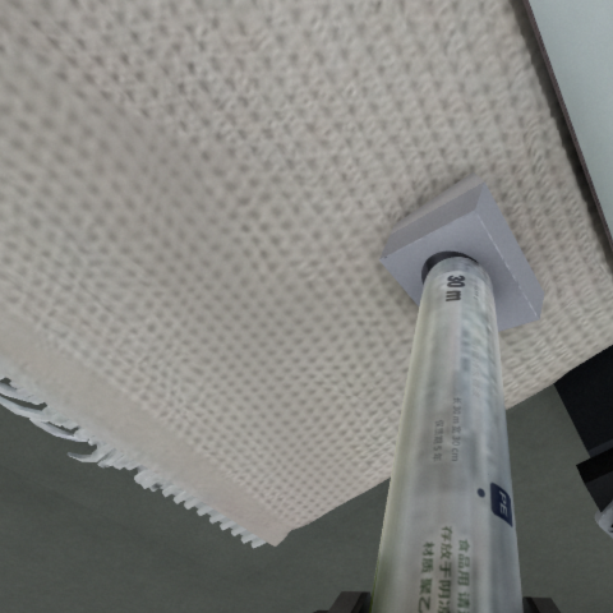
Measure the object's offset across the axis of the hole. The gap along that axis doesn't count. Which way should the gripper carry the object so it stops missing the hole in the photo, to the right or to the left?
It should carry it to the left.
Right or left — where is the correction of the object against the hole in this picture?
Left
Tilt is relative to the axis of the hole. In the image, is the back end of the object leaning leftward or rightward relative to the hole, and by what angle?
Rightward, 7°
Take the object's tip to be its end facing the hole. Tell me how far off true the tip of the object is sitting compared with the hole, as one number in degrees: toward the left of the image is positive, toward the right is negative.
7°
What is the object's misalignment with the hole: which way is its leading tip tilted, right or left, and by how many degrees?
Left, 7 degrees
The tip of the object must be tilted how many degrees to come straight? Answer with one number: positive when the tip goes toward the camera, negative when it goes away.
+19°
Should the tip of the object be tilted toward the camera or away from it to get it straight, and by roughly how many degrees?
Toward the camera, 19°
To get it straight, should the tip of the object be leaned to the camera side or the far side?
Lean it 19° to the camera side.
